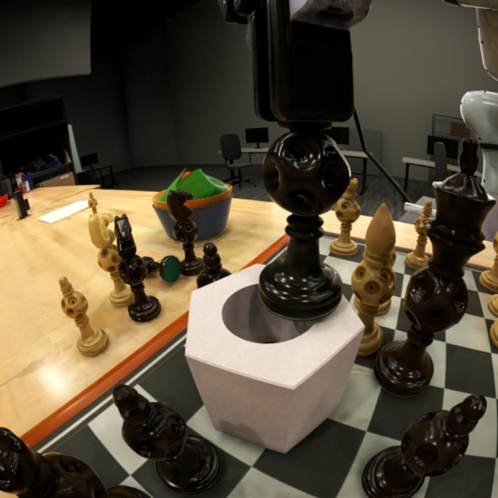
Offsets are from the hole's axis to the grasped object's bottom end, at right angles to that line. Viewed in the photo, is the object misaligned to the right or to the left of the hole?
Right

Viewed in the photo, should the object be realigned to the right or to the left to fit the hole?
Left

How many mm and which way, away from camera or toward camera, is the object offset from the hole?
6 mm away from the camera.

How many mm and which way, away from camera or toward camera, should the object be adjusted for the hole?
6 mm toward the camera.
